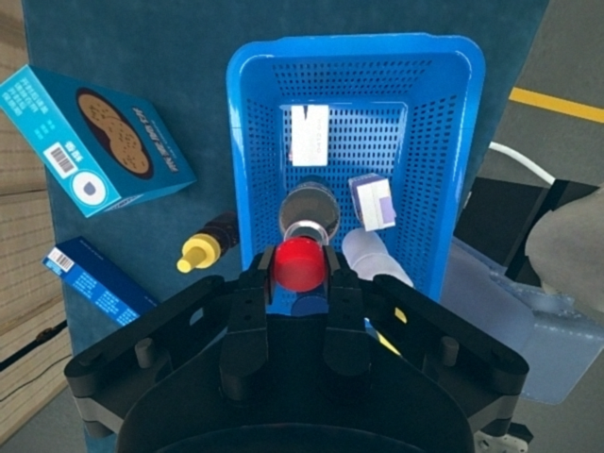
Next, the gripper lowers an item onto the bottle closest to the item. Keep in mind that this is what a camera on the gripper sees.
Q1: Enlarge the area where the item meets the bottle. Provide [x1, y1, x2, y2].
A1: [270, 210, 370, 310]
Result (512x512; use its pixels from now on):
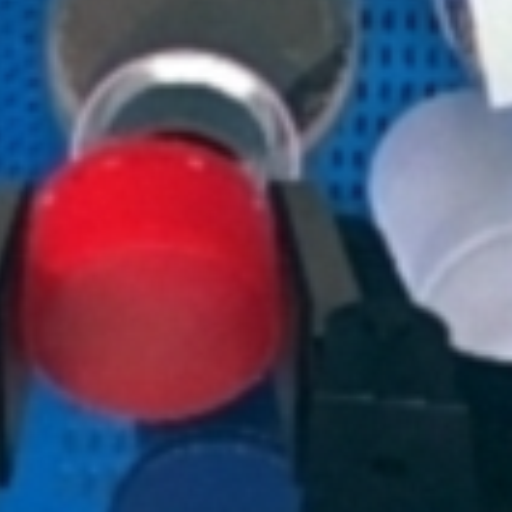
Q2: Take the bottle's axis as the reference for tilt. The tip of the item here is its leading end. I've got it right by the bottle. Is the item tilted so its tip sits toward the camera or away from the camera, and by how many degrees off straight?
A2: Tip toward the camera, 14°
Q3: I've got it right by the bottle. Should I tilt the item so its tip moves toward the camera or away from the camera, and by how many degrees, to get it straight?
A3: Tip away from the camera, 14°
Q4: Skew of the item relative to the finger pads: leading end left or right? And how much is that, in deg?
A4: Left, 1°
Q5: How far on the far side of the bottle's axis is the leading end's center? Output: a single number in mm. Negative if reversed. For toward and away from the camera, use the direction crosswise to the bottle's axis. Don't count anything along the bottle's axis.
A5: +1
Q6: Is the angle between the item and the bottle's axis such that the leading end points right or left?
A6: Left
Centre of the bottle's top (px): (178, 208)
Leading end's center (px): (151, 238)
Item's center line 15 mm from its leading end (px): (151, 324)
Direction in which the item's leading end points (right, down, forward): [-0.01, -0.54, 0.84]
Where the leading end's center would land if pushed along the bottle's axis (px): (156, 209)
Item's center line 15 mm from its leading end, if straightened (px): (141, 295)
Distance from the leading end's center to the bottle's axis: 3 mm
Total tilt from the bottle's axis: 16°
